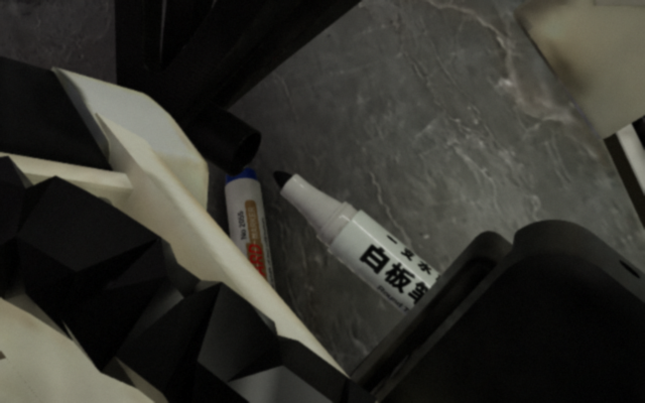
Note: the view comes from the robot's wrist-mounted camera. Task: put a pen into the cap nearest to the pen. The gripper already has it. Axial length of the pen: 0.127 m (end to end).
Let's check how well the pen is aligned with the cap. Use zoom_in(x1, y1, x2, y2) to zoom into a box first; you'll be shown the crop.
zoom_in(200, 60, 380, 240)
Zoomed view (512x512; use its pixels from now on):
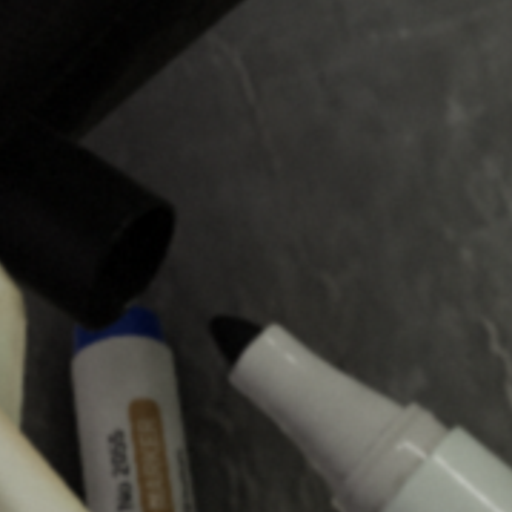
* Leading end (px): (212, 318)
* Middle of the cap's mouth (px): (129, 267)
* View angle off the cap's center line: 69 degrees
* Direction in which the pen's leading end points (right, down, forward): [-0.77, -0.63, 0.11]
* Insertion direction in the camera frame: [-0.82, -0.53, 0.22]
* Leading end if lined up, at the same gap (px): (202, 314)
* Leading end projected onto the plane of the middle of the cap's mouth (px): (141, 271)
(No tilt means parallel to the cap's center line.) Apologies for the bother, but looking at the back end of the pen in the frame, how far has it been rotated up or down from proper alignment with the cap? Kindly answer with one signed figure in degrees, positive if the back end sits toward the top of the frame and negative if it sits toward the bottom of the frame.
-6°
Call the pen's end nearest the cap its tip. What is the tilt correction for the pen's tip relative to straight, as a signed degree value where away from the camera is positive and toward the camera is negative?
+7°
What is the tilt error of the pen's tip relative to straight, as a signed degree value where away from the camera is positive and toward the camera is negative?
-7°
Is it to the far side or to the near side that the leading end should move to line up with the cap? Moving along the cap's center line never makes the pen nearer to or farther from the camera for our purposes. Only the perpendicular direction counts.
Near side
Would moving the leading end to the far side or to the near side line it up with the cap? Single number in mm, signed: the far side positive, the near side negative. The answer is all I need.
-3
